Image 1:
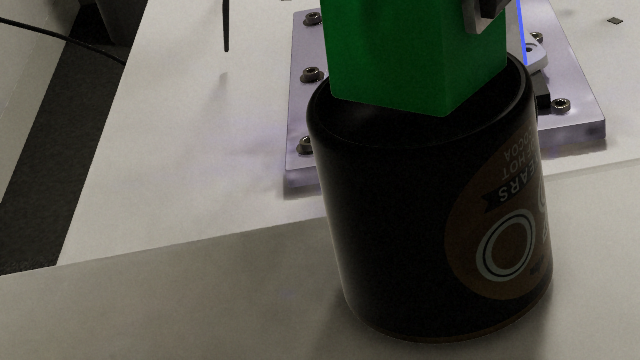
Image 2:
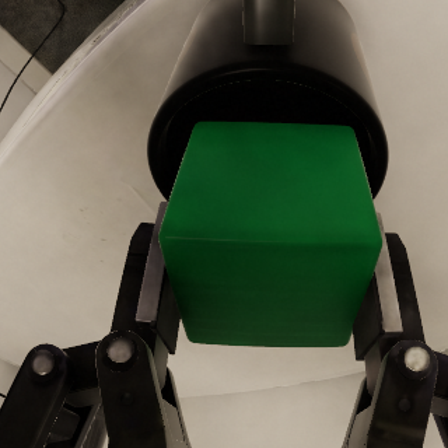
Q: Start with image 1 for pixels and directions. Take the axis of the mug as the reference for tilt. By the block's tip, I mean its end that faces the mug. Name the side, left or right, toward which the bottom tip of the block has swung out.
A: left

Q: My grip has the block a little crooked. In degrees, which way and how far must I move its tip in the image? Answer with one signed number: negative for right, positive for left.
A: -4°

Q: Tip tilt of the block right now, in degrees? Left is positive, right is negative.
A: +4°

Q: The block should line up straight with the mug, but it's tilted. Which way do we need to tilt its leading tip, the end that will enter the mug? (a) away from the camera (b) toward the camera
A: a

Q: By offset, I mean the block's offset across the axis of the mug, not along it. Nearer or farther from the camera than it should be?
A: nearer

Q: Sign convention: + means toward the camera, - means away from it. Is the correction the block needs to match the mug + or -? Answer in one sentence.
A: The correction is -.

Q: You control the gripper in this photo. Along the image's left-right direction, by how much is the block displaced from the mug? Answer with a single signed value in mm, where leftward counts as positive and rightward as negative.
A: -2.1 mm

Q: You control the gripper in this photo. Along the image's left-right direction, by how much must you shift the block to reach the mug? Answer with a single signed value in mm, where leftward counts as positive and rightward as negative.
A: +2.1 mm

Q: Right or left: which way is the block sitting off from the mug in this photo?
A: right
